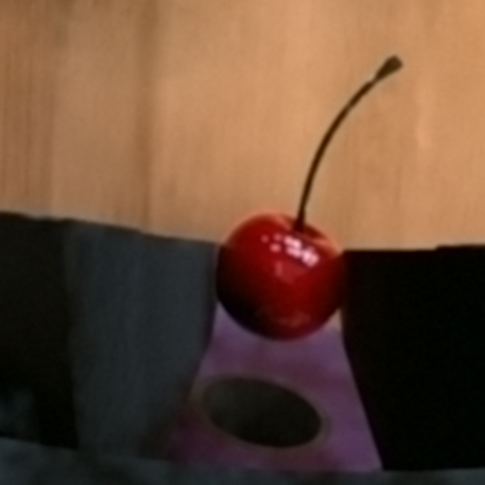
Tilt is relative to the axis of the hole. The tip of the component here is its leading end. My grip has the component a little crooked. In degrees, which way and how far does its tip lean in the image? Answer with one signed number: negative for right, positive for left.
11°
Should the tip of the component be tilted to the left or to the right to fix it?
The tip should be tilted to the right.
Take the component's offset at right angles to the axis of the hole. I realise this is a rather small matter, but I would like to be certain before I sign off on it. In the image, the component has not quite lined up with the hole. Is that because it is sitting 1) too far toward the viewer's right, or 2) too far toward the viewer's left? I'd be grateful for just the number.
2
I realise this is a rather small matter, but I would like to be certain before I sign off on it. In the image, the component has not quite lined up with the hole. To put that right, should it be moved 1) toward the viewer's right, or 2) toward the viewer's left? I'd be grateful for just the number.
1
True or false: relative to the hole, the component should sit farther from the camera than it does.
True
